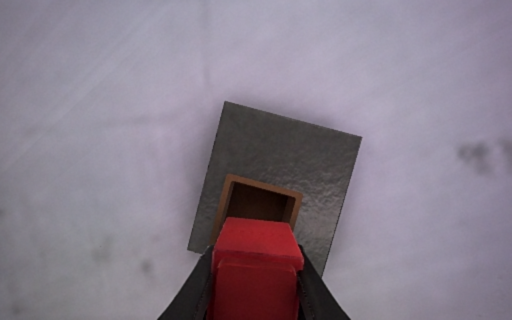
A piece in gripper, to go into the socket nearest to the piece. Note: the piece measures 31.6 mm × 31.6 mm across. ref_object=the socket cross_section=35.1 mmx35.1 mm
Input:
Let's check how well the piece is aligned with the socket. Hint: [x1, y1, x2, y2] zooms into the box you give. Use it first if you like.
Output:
[150, 120, 350, 320]
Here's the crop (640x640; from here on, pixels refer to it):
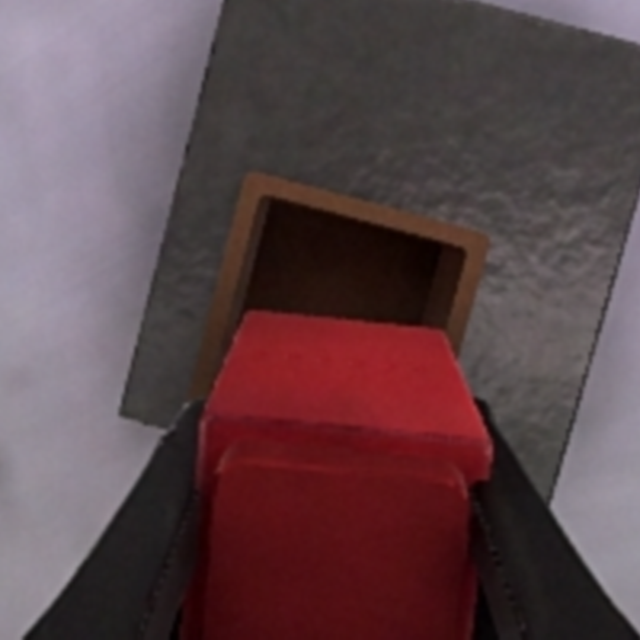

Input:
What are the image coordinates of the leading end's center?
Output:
(335, 418)

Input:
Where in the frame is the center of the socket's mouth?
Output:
(336, 323)

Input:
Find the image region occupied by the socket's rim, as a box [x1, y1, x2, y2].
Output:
[207, 192, 468, 451]

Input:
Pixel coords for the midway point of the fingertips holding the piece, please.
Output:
(335, 428)

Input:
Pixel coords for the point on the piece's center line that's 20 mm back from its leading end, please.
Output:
(334, 486)

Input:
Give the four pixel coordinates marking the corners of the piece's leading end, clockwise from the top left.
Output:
(244, 309), (446, 329), (424, 525), (225, 505)

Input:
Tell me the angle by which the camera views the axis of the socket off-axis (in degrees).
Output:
17.8

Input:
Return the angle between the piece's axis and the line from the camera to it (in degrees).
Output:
24.3

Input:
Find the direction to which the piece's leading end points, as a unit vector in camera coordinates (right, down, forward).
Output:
[0.00, -0.05, 1.00]

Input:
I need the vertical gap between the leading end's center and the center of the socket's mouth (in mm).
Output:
6.0

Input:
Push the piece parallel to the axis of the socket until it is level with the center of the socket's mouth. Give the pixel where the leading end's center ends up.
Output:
(336, 402)

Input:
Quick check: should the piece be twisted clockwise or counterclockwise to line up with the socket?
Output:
clockwise

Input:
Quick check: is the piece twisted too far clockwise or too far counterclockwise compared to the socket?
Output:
counterclockwise

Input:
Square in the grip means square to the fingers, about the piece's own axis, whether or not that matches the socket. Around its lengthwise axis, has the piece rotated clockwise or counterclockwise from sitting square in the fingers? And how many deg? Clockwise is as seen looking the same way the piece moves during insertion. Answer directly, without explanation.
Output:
6.2 degrees clockwise

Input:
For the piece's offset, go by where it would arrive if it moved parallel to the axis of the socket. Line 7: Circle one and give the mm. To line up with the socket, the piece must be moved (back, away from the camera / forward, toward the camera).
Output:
Forward, toward the camera, 13.2 mm
